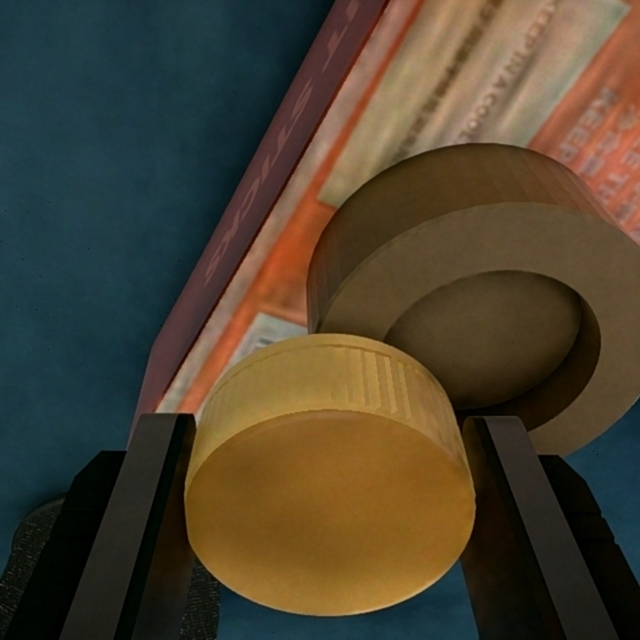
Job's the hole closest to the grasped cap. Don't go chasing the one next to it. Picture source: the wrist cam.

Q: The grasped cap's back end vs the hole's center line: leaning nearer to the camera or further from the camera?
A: Nearer
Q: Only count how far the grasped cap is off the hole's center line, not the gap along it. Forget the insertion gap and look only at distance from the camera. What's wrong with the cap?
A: Too close to the camera.
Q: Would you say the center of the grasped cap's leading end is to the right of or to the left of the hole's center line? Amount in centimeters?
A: 2.90 cm left
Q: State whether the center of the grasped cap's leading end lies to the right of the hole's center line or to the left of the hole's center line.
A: Left
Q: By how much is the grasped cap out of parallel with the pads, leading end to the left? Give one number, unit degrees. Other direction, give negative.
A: -1
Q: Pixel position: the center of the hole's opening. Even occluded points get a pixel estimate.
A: (487, 365)
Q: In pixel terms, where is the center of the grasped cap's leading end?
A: (327, 441)
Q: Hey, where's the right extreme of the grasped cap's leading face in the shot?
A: (454, 416)
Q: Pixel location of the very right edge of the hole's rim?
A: (601, 341)
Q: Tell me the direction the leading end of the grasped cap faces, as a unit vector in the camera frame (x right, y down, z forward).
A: [0.00, -0.50, 0.86]
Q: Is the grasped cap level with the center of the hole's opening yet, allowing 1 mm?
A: No
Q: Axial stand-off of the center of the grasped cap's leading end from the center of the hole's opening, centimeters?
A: 2.21 cm
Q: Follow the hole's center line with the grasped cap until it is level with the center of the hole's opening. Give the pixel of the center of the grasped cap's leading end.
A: (321, 352)
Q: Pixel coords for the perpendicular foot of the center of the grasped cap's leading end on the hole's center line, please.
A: (520, 454)
